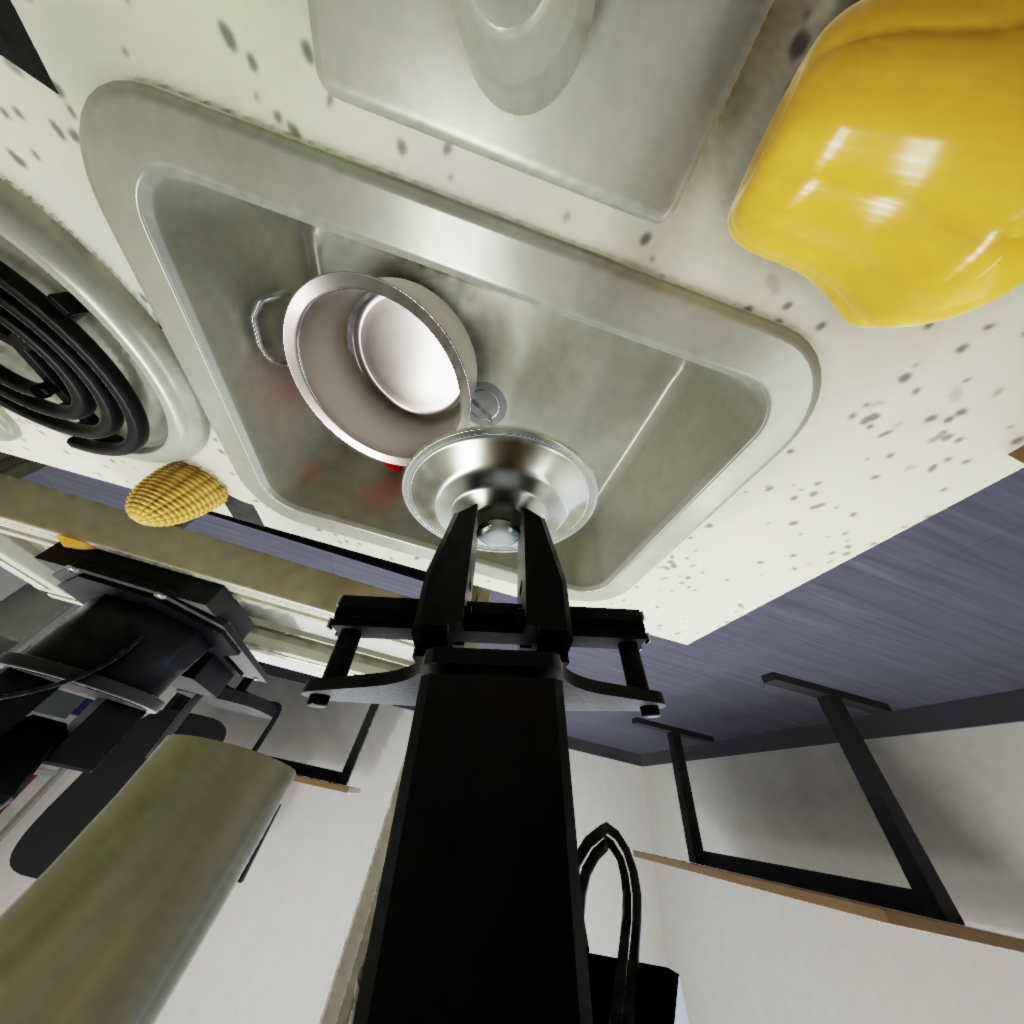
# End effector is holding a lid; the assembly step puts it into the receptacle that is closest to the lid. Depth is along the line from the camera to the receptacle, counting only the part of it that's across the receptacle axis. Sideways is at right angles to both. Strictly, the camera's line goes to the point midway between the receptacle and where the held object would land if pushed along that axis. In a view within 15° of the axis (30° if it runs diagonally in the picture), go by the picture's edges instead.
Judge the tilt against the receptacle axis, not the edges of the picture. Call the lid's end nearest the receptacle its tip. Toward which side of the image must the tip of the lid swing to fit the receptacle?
Right

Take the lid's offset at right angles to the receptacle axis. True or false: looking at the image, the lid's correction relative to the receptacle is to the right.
False

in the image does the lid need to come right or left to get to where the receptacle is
left

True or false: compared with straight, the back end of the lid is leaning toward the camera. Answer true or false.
false

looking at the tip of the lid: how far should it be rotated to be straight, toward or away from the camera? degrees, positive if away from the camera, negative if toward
+5.8°

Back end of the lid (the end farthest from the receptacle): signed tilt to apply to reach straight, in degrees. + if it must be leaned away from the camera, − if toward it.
-5.8°
